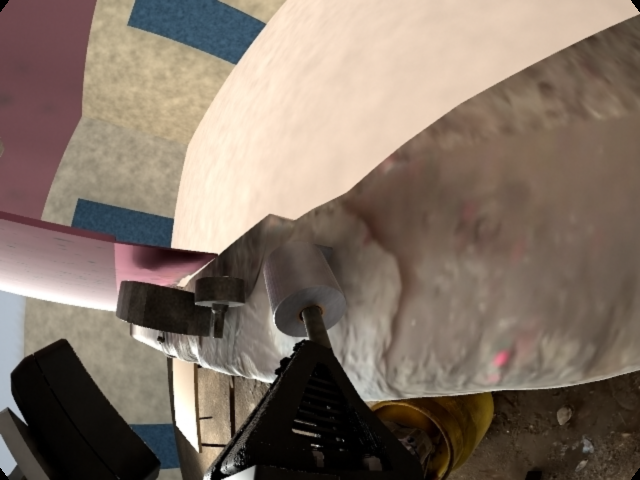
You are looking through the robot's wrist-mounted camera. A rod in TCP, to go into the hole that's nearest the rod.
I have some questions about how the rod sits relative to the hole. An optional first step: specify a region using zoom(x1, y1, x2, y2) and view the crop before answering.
zoom(260, 270, 360, 370)
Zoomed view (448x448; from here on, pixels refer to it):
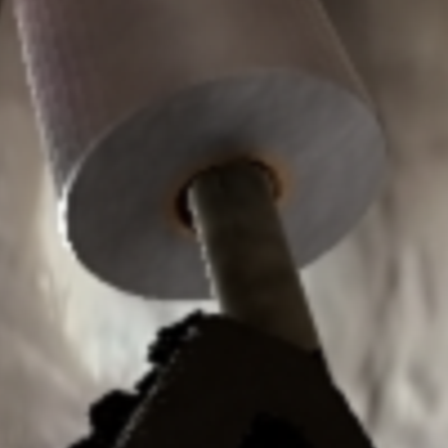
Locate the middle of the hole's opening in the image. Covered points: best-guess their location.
(229, 197)
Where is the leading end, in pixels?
(228, 185)
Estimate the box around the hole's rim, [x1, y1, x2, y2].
[175, 158, 281, 234]
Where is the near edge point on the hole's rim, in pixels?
(216, 163)
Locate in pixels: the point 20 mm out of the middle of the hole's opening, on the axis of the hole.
(269, 308)
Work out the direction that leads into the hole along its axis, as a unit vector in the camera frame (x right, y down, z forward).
[-0.28, -0.52, 0.80]
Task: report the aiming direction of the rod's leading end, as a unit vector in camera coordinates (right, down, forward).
[-0.23, -0.56, 0.79]
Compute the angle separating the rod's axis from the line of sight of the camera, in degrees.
51 degrees
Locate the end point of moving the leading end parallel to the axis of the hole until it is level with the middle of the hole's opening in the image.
(221, 166)
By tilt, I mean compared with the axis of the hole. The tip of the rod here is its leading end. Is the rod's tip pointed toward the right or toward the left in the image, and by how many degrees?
Toward the right, 3°
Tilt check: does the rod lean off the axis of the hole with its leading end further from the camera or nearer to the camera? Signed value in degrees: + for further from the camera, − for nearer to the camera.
-2
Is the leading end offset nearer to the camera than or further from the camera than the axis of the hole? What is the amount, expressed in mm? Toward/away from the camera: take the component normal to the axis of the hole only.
Nearer, 6.8 mm
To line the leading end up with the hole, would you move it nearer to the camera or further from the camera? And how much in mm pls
Further, 6.8 mm
